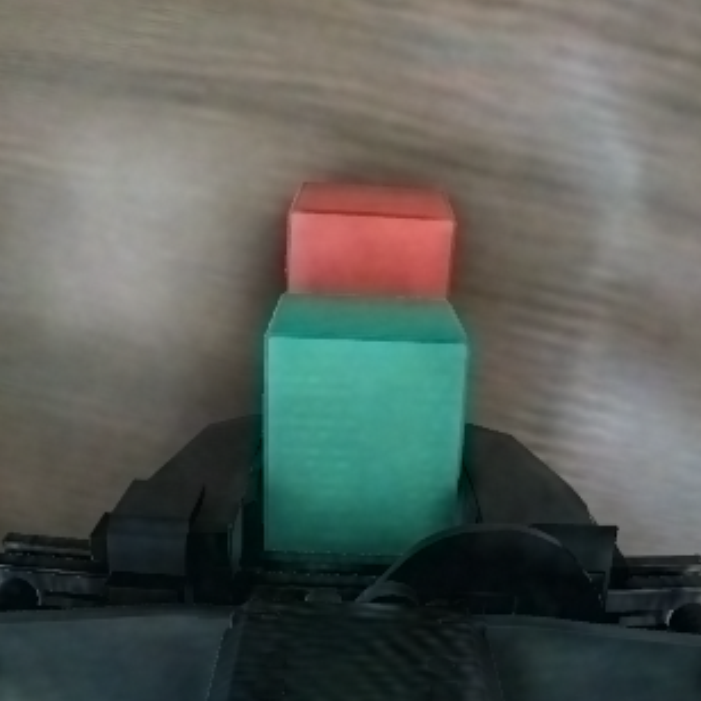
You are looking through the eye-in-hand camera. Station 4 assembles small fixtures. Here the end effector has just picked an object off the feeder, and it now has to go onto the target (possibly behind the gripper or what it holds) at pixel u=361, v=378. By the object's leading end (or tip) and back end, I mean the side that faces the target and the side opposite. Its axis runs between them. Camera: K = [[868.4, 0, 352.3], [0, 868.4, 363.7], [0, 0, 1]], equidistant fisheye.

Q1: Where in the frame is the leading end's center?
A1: [358, 456]
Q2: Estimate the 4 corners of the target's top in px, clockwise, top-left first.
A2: [286, 206], [459, 217], [426, 528], [276, 517]
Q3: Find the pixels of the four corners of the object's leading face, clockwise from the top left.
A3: [279, 291], [450, 297], [428, 600], [278, 595]
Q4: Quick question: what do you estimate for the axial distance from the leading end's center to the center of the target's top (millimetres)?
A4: 5 mm
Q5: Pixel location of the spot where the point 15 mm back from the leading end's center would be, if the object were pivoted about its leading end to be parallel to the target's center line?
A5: [356, 498]
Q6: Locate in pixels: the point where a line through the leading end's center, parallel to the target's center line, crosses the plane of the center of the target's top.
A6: [359, 444]
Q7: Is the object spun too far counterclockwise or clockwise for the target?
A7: Counterclockwise
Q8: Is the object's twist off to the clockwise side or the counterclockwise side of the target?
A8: counterclockwise
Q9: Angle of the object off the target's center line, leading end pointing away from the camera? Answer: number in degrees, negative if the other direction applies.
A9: 4.5
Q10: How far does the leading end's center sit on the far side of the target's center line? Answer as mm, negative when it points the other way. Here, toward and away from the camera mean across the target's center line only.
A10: 13
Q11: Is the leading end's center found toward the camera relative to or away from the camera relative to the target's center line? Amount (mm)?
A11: Away, 13 mm
